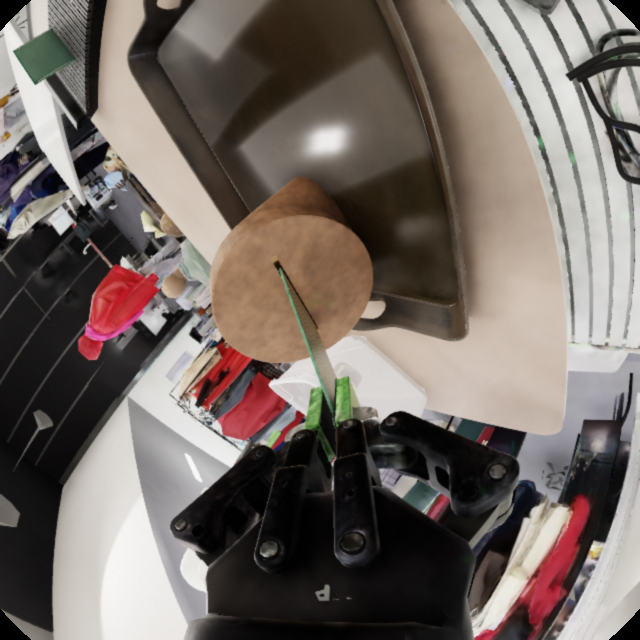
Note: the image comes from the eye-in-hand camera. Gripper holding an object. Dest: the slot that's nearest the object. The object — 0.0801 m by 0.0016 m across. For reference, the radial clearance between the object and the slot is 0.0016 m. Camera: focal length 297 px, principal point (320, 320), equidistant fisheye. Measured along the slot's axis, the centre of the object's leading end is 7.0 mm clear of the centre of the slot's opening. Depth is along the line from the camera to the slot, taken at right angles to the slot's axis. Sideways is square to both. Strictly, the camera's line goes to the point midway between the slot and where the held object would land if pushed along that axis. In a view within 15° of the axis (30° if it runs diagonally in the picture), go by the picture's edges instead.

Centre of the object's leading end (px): (299, 300)
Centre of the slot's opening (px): (298, 299)
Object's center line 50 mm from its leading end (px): (317, 347)
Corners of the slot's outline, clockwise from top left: (272, 263), (278, 259), (318, 328), (314, 331)
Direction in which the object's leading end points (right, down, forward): [-0.31, -0.72, 0.62]
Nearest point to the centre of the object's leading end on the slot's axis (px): (300, 303)
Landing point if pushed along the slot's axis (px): (296, 296)
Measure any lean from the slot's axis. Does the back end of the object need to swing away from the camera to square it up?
No
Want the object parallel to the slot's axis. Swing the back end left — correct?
No
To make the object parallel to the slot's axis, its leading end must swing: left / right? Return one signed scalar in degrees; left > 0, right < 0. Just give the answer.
+6.7
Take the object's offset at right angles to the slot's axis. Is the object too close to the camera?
Yes.
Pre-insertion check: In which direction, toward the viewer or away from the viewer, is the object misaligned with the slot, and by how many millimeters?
Toward the viewer, 3.0 mm
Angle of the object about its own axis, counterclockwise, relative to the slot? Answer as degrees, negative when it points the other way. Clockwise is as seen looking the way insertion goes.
-0.5
